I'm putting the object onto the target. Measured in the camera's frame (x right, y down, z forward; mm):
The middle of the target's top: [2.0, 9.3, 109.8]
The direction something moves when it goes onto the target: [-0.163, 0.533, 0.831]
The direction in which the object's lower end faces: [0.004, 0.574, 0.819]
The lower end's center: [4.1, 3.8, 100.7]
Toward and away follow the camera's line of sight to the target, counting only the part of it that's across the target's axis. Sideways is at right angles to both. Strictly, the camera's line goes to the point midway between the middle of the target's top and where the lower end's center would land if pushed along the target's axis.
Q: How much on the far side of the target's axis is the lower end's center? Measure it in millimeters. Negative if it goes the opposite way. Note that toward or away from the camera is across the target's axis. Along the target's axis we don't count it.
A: 0
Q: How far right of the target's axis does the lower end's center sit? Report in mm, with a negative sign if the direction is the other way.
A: 0
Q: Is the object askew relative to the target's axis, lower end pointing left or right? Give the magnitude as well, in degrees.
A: 9.8° right
